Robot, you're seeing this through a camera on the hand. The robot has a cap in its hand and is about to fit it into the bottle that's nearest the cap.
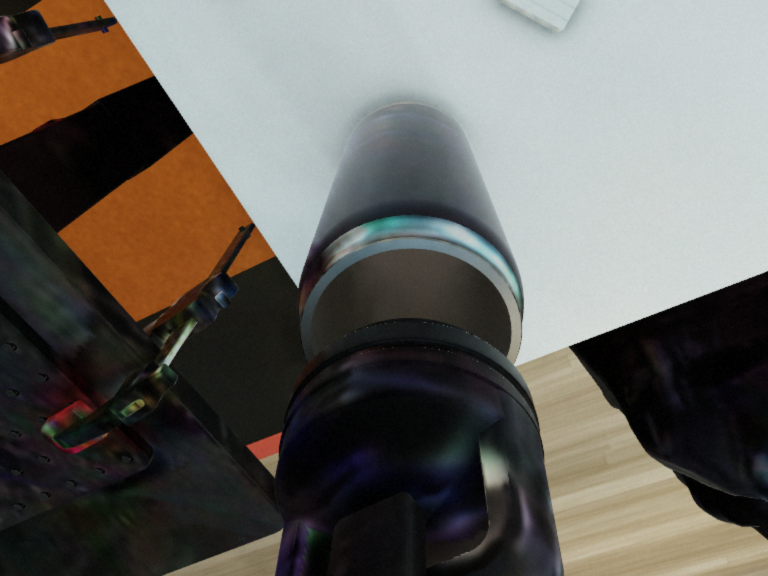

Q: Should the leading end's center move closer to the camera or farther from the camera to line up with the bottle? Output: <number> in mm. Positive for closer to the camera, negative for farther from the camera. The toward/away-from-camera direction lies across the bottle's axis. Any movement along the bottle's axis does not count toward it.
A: +13

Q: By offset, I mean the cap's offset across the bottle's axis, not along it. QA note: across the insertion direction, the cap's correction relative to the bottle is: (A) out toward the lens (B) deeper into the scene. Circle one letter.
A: A

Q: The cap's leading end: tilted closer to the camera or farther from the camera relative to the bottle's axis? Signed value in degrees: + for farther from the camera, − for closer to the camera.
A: +1.4

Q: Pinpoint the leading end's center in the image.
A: (410, 409)

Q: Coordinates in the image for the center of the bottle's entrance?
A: (410, 339)

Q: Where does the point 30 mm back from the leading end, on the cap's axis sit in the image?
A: (409, 479)

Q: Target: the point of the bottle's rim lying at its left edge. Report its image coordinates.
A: (310, 340)

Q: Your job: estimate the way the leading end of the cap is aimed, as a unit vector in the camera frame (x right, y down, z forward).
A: [0.05, -0.47, 0.88]

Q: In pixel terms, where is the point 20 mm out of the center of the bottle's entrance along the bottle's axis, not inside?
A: (410, 374)

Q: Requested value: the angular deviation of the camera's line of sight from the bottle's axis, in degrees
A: 34.4°

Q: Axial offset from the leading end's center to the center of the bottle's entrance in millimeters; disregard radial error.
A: 21 mm

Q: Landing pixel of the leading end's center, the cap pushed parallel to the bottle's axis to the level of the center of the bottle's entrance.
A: (409, 368)

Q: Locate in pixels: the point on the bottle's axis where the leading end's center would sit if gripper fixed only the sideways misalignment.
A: (410, 377)

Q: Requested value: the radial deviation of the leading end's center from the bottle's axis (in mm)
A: 13 mm
